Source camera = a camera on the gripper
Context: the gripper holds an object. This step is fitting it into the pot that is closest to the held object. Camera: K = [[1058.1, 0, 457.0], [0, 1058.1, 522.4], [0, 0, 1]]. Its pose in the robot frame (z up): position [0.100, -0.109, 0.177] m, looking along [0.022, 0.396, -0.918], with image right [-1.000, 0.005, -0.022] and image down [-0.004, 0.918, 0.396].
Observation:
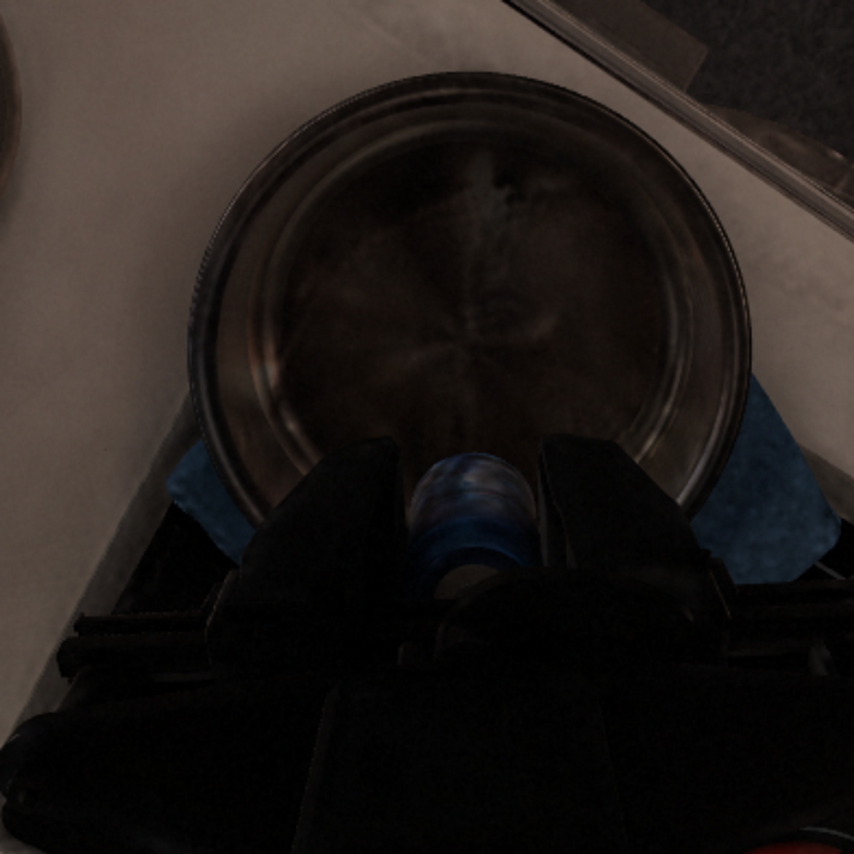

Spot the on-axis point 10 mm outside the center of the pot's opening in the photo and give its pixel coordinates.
(467,392)
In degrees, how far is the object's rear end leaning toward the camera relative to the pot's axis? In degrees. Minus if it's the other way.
0
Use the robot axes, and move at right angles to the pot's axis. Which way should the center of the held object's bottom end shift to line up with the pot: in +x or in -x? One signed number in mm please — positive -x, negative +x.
-0.9
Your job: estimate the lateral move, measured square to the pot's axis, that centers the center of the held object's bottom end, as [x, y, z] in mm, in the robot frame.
[0.9, -21.5, 0.0]
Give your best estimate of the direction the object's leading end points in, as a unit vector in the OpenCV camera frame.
[0.01, -0.40, 0.92]
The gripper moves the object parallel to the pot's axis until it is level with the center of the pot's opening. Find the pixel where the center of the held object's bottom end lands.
(473,490)
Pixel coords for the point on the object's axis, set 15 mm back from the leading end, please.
(473,545)
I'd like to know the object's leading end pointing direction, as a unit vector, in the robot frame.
[0.02, -0.01, -1.00]
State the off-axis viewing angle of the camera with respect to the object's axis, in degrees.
23
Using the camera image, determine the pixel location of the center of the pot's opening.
(468,375)
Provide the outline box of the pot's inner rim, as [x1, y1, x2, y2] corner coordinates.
[208, 93, 731, 608]
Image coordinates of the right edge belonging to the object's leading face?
(534,510)
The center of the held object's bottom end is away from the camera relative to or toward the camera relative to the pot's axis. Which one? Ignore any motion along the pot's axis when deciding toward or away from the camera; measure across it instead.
away
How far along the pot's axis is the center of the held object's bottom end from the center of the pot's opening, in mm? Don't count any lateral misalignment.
8.7 mm
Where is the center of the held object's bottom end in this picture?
(472,508)
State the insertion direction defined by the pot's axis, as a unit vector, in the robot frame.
[0.00, 0.00, -1.00]
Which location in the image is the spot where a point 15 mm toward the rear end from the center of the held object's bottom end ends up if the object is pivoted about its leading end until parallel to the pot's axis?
(472,544)
